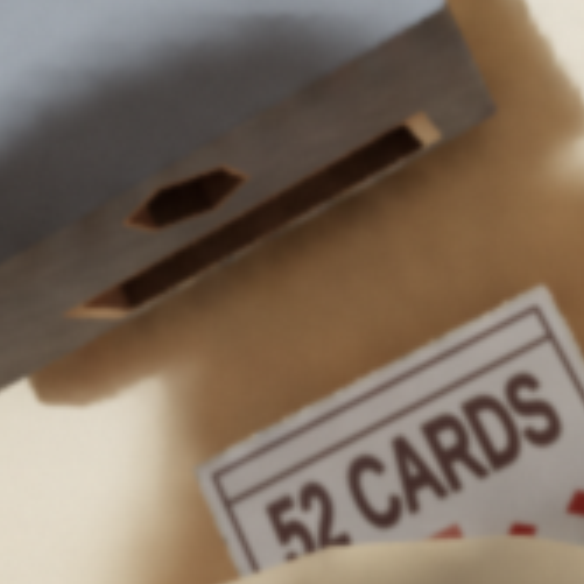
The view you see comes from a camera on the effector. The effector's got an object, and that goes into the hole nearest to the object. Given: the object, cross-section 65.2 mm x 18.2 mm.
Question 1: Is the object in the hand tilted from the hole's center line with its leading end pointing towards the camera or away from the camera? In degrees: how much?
towards, 0.8°
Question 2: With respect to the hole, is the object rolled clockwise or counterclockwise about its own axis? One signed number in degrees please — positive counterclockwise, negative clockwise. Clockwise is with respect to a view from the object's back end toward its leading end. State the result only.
-5.9
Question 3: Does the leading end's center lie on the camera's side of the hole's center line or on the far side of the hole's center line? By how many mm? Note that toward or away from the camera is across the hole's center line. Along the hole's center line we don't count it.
Hard to tell from this view: somewhere between 8.0 mm to the camera's side and 2.0 mm to the far side. I'd look again from closer, or from another side.
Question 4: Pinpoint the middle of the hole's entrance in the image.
(257, 223)
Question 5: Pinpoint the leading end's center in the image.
(374, 376)
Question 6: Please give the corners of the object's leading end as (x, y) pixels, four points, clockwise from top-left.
(189, 468), (543, 282), (540, 292), (223, 458)
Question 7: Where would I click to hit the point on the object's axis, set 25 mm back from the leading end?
(441, 511)
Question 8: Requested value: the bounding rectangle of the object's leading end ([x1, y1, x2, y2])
[189, 282, 543, 468]
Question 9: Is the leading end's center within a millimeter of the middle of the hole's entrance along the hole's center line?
no
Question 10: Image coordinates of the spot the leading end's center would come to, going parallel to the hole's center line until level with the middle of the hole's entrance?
(289, 203)
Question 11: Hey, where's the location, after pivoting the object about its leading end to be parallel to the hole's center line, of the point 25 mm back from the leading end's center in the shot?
(440, 511)
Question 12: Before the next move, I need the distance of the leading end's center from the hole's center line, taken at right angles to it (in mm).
7.3 mm
